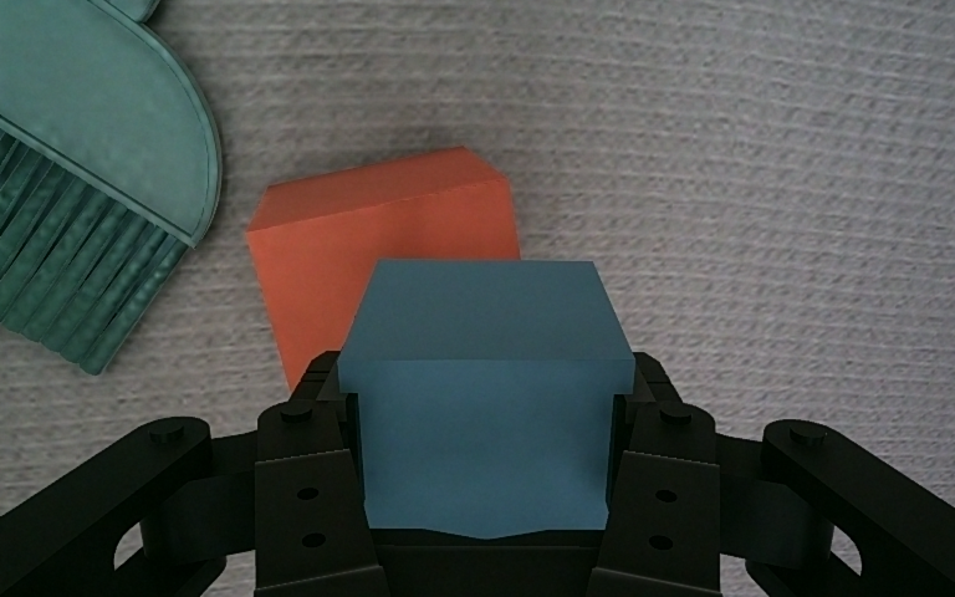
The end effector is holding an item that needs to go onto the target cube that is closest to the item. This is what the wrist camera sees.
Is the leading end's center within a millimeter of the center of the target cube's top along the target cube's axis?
no

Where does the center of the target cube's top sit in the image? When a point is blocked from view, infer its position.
(406, 326)

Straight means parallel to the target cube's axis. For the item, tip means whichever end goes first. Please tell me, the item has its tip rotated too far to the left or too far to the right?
Too far to the right.

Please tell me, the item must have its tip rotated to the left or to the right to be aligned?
To the left.

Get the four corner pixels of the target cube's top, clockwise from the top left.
(243, 232), (509, 177), (544, 406), (309, 464)

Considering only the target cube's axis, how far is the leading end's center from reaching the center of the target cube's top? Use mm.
27.2 mm

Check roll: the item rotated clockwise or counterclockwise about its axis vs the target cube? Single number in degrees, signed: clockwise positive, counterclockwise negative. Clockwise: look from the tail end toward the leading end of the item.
9.5

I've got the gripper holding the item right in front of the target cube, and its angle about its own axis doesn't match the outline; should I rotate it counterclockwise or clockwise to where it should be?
Rotate it 9.5° counterclockwise.

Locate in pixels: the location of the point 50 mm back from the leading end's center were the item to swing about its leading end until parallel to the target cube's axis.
(539, 463)

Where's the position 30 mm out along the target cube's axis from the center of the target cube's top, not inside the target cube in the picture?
(418, 369)

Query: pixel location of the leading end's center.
(484, 356)

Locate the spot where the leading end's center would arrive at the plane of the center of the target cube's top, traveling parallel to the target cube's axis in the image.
(465, 319)

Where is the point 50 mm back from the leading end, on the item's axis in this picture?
(485, 481)

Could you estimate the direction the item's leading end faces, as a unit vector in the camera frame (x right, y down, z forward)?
[0.01, -0.38, 0.93]

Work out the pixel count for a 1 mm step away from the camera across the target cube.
3.4

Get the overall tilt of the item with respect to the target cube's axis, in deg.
11.9°
